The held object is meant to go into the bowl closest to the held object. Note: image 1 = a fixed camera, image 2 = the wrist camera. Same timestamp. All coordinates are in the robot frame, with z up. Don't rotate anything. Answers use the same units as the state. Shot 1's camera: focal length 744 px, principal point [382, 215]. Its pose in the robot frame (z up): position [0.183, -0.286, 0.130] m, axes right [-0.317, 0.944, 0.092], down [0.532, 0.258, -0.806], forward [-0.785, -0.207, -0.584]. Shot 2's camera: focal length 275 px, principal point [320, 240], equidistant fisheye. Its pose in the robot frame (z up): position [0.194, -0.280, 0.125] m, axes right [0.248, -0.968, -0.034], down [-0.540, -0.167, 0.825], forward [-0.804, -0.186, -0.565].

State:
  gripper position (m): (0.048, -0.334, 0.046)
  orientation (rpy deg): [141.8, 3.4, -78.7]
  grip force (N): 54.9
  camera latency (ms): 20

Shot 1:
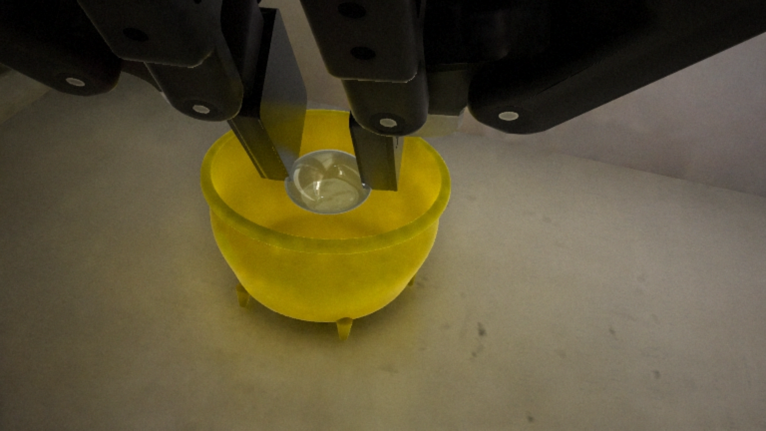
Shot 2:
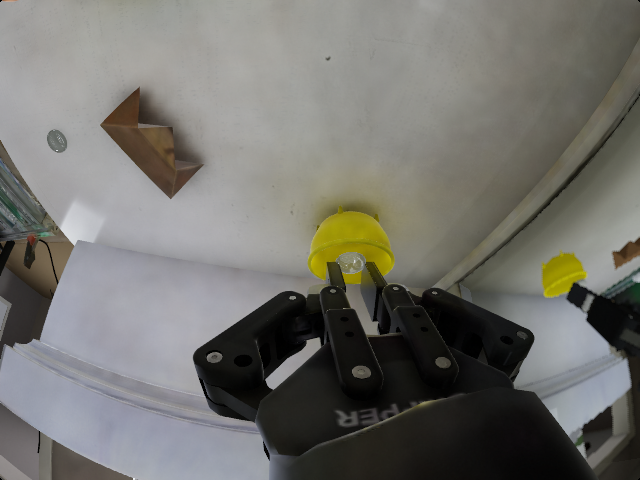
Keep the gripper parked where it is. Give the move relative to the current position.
(0.000, 0.000, 0.000)

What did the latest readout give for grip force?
54.9 N
